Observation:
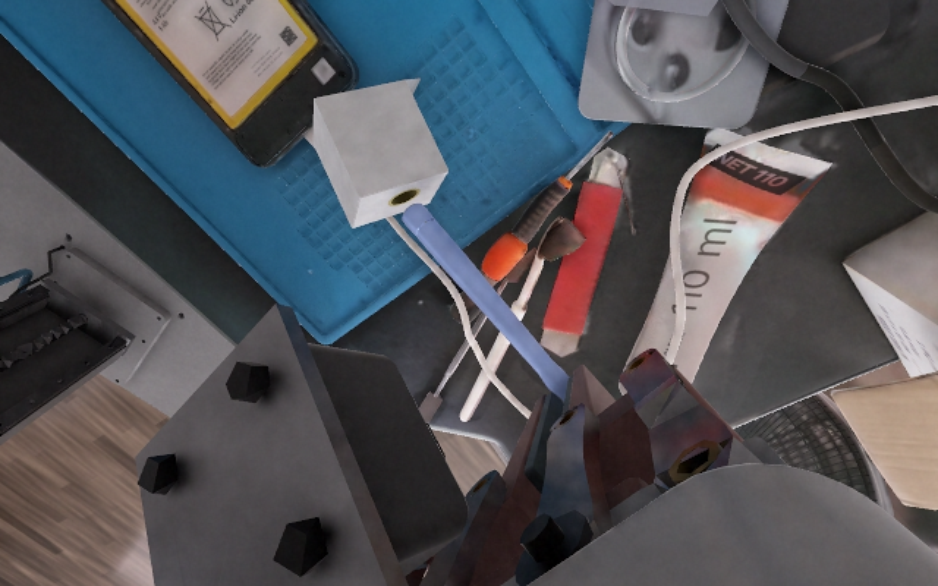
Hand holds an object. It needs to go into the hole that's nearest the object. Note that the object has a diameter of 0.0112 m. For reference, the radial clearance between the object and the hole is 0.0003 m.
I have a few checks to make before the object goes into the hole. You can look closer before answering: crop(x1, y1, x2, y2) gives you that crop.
crop(350, 150, 500, 300)
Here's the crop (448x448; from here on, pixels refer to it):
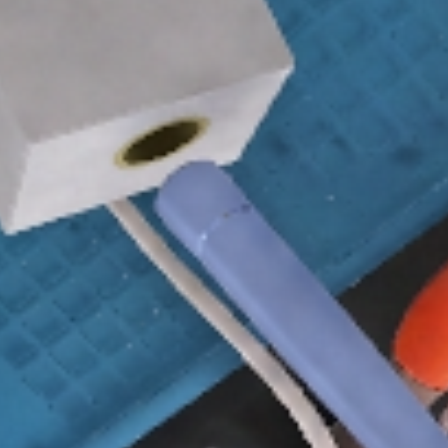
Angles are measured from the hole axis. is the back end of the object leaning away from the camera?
no
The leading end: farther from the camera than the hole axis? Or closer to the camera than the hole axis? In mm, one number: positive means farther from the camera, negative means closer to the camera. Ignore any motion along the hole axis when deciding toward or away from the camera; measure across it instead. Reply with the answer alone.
0.1
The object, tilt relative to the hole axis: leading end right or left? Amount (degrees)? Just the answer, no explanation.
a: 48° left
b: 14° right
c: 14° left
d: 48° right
c
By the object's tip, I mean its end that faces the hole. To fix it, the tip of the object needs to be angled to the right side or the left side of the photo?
It needs to be angled to the right side.
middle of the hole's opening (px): (161, 142)
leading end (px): (182, 183)
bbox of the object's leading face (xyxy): [150, 153, 213, 212]
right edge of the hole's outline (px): (200, 125)
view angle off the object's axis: 60°
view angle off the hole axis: 72°
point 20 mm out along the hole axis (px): (221, 269)
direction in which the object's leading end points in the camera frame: [-0.62, -0.73, 0.30]
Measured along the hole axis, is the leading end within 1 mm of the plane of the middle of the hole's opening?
no
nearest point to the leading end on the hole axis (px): (181, 183)
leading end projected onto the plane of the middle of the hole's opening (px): (163, 142)
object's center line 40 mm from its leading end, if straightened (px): (303, 439)
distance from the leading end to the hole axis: 0.2 mm
